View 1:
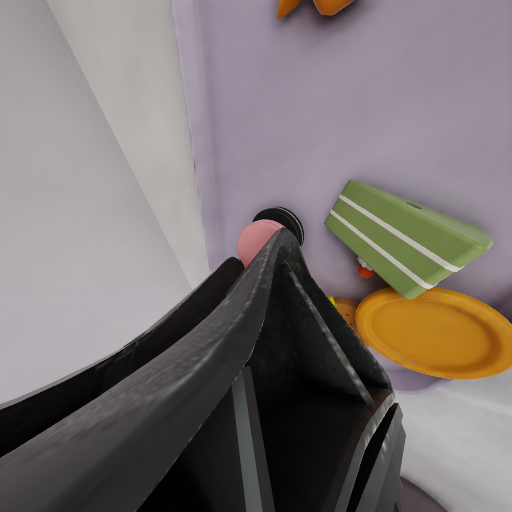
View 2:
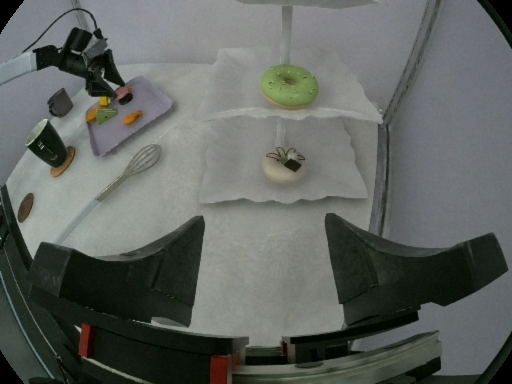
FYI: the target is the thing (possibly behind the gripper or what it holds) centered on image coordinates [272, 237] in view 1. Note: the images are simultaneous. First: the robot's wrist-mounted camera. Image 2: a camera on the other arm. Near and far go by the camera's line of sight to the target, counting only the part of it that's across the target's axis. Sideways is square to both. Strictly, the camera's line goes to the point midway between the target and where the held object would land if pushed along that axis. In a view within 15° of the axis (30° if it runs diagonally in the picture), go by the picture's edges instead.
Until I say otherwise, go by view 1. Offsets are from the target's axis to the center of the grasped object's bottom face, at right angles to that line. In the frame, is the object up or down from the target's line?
It's down from the line in the frame.
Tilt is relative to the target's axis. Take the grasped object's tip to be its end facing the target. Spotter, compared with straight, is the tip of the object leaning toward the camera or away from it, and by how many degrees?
Away from the camera, 7°
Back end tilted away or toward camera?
toward
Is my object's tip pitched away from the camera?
Yes.
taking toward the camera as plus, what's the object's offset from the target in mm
+2 mm
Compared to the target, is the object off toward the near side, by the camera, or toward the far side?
Toward the near side, 2 mm.
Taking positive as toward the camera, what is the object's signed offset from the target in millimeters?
+2 mm
